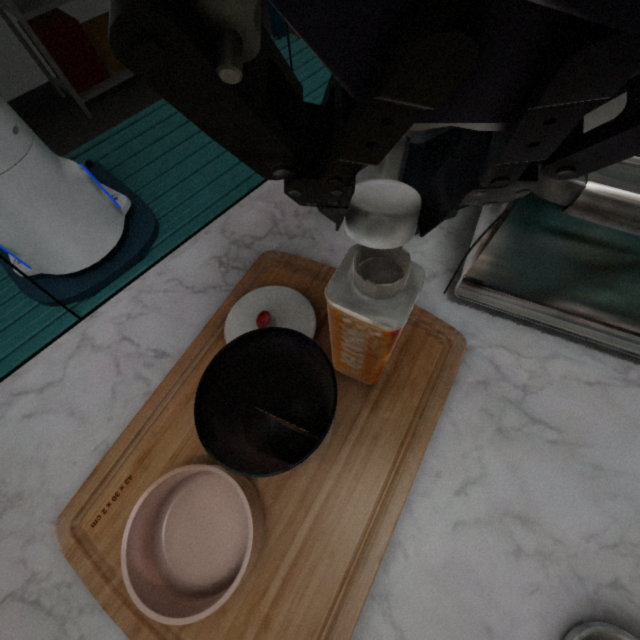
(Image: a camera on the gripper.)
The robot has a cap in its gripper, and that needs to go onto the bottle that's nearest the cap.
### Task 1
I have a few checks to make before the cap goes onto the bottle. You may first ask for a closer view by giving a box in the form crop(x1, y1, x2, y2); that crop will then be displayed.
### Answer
crop(300, 180, 430, 310)
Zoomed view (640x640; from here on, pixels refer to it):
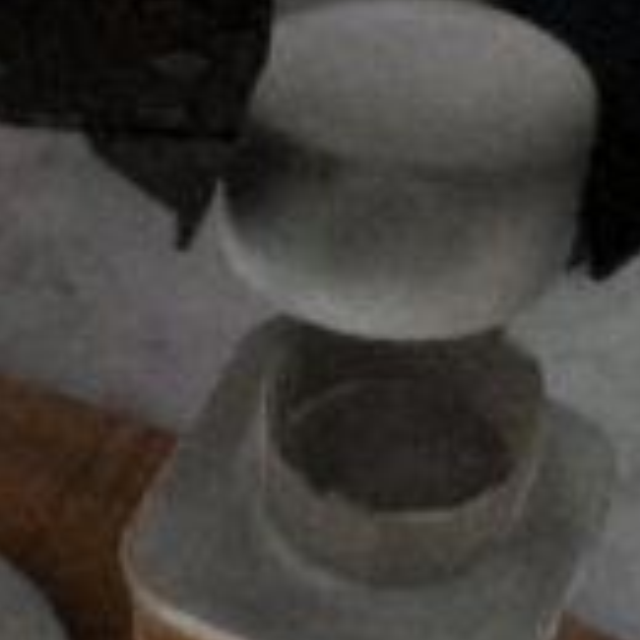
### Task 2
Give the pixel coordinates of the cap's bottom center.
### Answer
[390, 238]
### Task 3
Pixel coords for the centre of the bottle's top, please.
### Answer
[405, 402]
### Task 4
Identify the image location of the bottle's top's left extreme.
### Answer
[263, 381]
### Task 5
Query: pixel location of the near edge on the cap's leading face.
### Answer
[369, 344]
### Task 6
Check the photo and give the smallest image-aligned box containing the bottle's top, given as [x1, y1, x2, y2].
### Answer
[264, 291, 550, 523]
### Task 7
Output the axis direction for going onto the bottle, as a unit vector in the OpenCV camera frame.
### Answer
[0.06, 0.43, 0.90]
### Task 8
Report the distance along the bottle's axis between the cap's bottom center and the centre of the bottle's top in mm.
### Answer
18 mm
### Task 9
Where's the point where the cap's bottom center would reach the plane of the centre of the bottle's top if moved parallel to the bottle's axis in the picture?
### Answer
[375, 333]
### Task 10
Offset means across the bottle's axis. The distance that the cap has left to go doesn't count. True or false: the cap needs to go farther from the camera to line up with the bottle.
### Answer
False
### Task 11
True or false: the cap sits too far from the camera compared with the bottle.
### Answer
True
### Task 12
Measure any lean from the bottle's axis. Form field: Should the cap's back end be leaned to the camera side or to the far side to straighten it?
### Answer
The back end should be leaned 14° to the camera side.
